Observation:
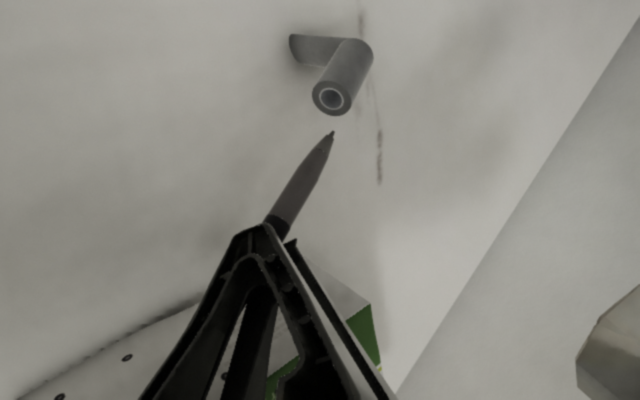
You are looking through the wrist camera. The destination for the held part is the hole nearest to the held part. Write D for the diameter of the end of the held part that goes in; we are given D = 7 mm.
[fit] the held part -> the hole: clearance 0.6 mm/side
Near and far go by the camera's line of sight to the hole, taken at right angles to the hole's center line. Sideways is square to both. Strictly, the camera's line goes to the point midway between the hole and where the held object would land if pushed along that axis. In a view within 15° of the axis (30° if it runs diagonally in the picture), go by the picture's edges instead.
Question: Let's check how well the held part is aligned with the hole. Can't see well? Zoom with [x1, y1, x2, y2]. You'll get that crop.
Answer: [280, 60, 420, 200]
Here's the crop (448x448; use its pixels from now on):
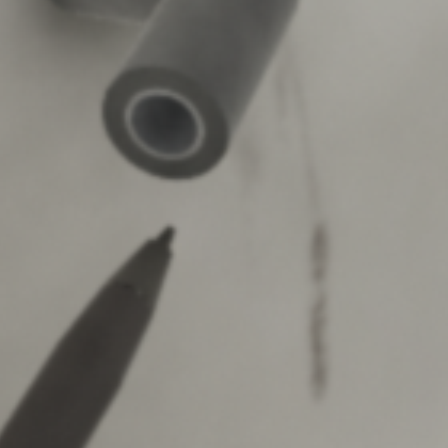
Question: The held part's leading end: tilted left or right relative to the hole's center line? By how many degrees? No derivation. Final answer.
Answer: 3° right
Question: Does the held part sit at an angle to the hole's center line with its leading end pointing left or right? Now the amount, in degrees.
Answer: 3° right
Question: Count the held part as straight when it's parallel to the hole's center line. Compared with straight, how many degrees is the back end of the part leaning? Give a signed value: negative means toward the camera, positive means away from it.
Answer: +15°
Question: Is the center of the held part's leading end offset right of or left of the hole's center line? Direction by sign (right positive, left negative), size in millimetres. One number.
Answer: +6
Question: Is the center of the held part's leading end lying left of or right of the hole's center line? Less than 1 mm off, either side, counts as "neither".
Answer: Right
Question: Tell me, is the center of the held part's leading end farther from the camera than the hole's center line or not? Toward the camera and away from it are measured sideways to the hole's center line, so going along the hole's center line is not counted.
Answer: Yes
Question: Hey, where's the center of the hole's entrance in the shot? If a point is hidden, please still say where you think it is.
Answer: [164, 125]
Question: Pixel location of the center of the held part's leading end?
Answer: [172, 227]
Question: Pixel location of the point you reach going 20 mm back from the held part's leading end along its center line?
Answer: [94, 354]
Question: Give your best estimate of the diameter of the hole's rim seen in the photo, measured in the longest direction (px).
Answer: 70
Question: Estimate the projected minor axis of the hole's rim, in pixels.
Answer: 55
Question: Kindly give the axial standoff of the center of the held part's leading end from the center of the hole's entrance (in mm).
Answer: 3
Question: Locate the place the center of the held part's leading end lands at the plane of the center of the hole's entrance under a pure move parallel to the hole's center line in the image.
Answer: [179, 213]
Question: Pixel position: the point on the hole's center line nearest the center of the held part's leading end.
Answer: [156, 138]
